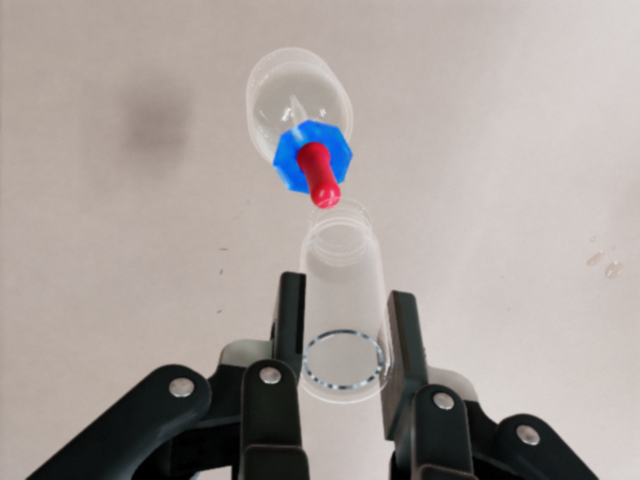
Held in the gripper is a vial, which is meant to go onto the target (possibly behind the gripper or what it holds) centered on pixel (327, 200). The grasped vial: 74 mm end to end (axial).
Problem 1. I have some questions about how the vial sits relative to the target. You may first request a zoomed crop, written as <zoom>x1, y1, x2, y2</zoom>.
<zoom>260, 130, 420, 290</zoom>
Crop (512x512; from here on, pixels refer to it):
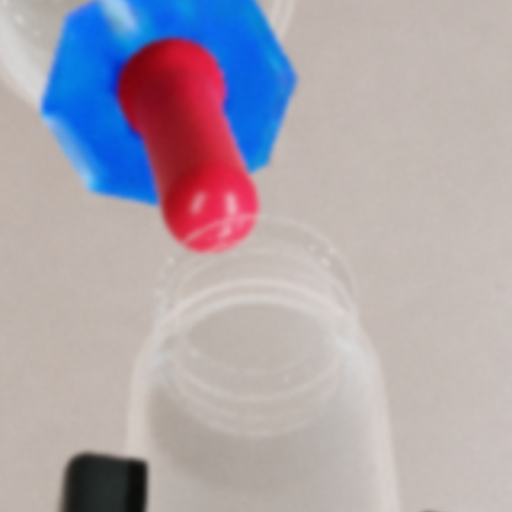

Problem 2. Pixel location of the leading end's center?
(255, 301)

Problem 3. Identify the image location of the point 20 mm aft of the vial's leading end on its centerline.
(257, 399)

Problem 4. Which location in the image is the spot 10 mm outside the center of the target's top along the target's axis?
(228, 262)

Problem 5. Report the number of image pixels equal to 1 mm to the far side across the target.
6.8

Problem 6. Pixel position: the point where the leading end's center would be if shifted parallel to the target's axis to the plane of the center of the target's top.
(217, 191)

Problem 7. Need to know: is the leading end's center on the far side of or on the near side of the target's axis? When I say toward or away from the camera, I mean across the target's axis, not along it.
Near side
